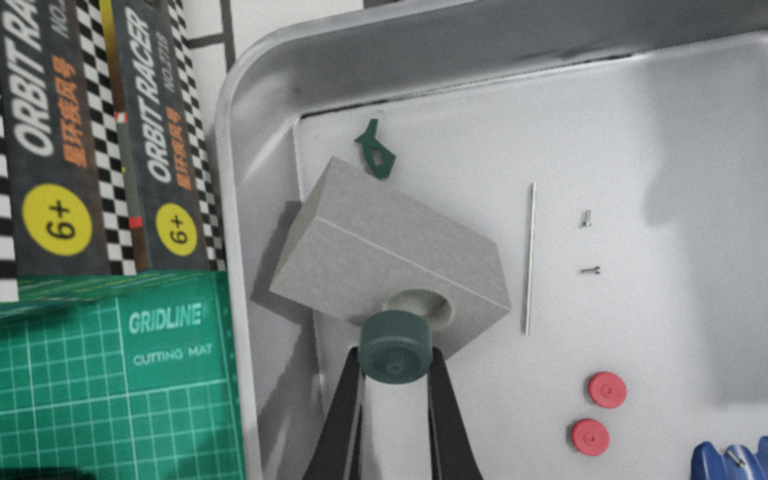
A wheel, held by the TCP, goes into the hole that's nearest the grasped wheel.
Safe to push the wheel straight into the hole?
No. Tilt the wheel's rear end 4° away from the camera, pivoting on its leading end. Shift the wheel 7 mm right and 2 mm away from the camera. Then push it straight in.
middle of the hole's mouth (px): (416, 312)
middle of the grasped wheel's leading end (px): (395, 332)
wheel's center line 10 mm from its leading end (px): (394, 360)
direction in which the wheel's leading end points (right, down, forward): [0.04, -0.59, 0.80]
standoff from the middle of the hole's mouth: 9 mm
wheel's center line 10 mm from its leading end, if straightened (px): (394, 362)
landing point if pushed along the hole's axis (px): (396, 308)
